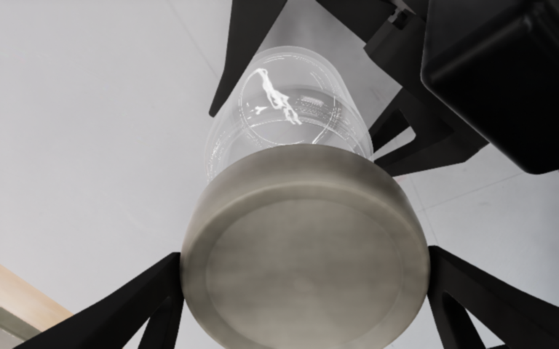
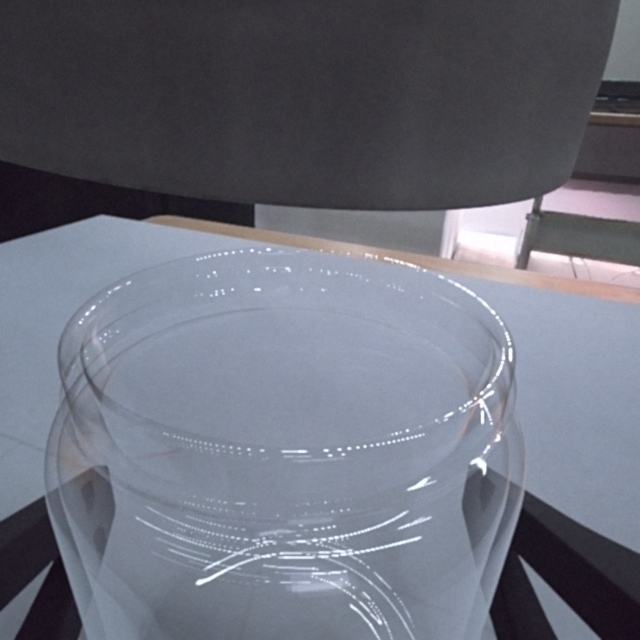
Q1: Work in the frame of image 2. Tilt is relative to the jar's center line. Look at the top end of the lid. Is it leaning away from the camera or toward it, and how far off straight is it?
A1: Toward the camera, 7 degrees
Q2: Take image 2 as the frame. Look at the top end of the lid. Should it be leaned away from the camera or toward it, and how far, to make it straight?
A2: Away from the camera, 7 degrees
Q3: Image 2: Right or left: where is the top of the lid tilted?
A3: right
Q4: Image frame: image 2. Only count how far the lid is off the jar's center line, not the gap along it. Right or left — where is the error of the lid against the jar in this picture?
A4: Left
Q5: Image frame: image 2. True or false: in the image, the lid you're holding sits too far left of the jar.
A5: True
